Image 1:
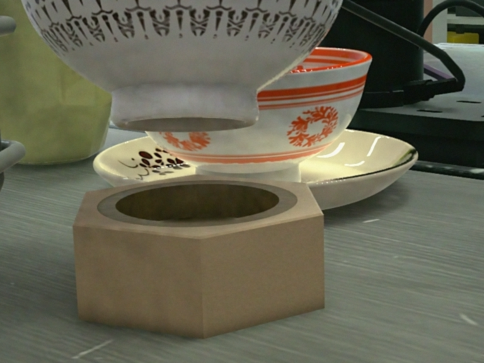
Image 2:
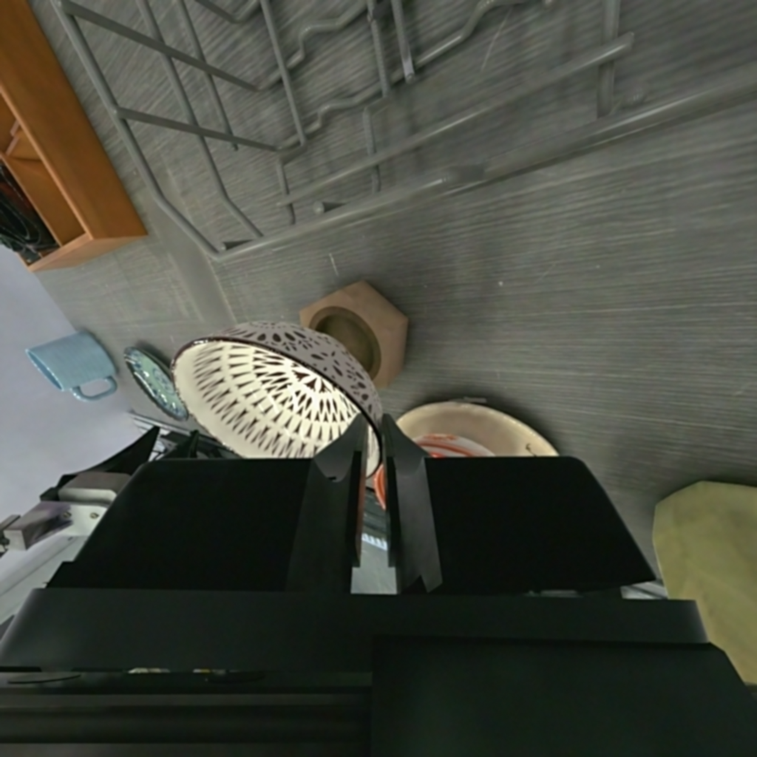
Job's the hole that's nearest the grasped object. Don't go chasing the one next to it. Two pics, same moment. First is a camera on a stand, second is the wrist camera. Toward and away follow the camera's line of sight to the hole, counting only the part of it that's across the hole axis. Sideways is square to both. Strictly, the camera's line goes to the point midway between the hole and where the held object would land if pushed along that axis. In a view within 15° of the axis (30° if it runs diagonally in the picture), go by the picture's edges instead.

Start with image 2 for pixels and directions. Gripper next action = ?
Tilt the grasped object's rear end 15° toward the top of the picture and 3° away from the viewer, pivoting on its leading end. Move the grasped object 1.7 mm toward the bottom of the picture and 2.8 mm away from the viewer. Then slide it straight in.
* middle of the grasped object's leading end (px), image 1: (185, 125)
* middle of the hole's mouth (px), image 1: (197, 201)
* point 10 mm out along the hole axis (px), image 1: (196, 172)
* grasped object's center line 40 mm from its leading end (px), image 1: (183, 5)
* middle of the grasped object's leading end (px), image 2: (322, 360)
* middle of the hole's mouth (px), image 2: (342, 349)
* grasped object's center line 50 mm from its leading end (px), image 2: (286, 415)
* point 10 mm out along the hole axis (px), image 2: (335, 354)
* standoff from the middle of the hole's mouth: 26.1 mm
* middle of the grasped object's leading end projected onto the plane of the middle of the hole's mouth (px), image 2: (343, 345)
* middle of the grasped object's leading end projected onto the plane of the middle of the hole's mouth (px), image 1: (188, 202)

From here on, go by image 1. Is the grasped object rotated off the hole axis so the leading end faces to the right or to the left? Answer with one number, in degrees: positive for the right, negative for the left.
-2

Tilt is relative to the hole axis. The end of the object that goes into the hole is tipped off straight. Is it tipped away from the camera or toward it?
toward
